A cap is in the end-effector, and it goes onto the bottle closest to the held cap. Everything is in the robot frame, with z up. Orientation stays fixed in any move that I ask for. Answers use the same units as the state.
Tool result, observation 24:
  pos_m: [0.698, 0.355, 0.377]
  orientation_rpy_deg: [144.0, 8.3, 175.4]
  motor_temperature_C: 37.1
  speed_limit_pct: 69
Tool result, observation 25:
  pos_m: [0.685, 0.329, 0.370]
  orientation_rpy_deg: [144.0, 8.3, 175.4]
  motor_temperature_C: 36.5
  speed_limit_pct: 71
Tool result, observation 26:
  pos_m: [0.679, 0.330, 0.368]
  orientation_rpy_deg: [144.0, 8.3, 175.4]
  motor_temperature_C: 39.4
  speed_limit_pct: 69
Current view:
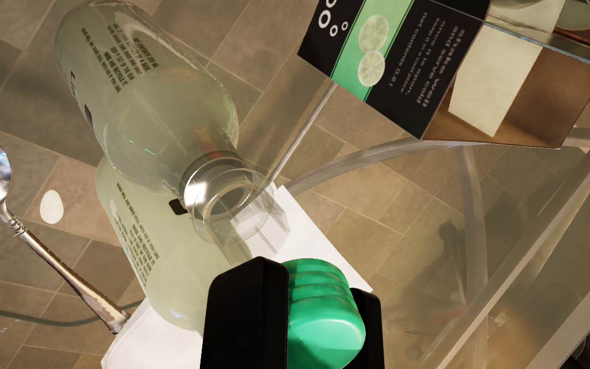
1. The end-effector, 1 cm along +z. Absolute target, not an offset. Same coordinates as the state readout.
[0.679, 0.330, 0.378]
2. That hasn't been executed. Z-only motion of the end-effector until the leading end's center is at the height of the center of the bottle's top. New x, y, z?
[0.679, 0.330, 0.345]
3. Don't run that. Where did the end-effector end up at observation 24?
[0.698, 0.355, 0.377]
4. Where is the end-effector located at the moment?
[0.679, 0.330, 0.368]
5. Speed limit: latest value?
69%
